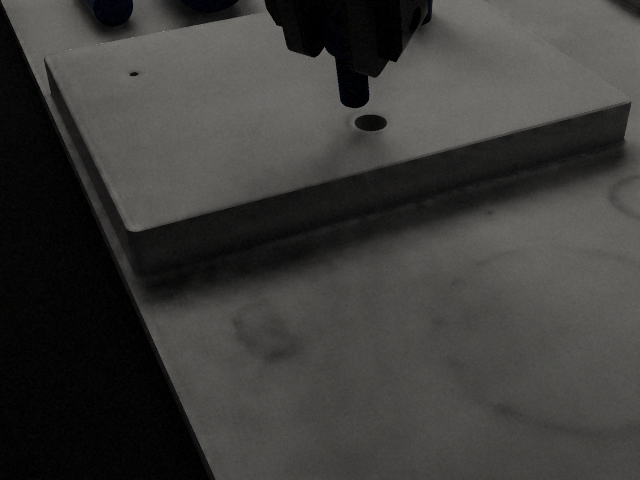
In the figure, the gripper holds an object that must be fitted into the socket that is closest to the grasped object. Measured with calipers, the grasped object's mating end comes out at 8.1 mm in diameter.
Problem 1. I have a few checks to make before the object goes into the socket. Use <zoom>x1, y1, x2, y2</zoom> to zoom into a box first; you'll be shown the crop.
<zoom>300, 30, 410, 140</zoom>
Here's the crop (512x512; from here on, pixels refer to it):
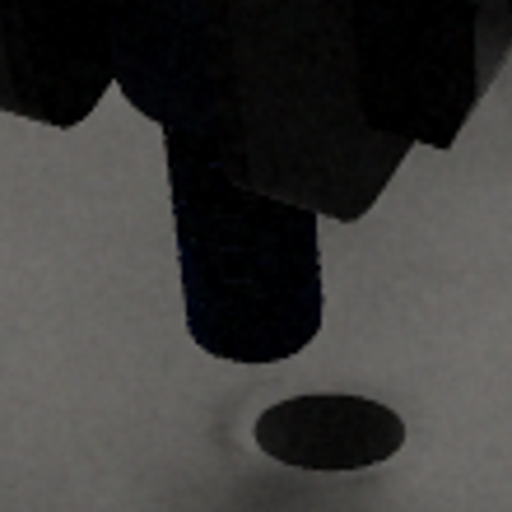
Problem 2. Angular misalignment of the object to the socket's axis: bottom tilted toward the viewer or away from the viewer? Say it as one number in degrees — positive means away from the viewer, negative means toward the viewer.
+16
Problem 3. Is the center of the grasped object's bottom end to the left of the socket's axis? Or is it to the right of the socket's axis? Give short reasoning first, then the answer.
Bottom at (256, 320), socket at (329, 430)
Gap along the axis ≈ 7.1 mm
Pushed straight in, it lands at (254, 424)
Its miss has a component of 74.8 px to the left
Scale that way ≈ 16.54 px/mm
Offset = 74.8 / 16.54 = 4.5 mm
So: Left
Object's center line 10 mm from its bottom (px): (242, 195)
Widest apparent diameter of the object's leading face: 137 px
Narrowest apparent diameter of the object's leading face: 96 px
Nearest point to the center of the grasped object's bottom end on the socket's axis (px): (331, 326)
